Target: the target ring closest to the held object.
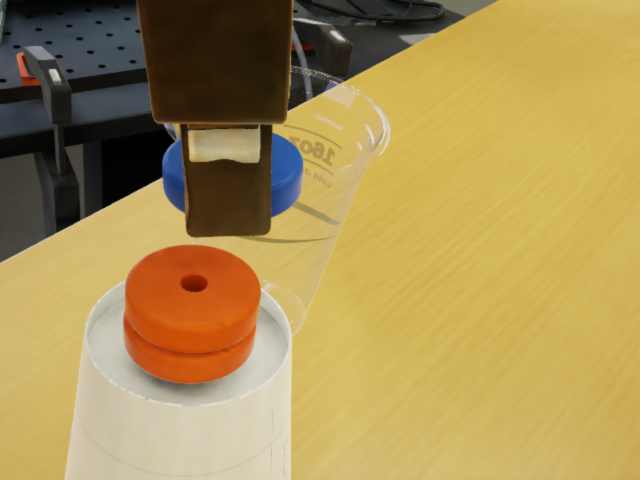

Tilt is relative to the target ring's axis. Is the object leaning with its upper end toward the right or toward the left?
Its upper end is leaning toward the left.
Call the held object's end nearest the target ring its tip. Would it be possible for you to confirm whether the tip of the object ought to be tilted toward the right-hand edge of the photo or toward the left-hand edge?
It ought to be tilted toward the left-hand edge.
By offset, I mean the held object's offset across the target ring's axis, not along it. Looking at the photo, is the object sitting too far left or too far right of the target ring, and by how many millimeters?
Too far right, 9 mm
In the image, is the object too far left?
No
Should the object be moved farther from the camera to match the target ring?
No
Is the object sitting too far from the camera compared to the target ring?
Yes
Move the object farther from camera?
No
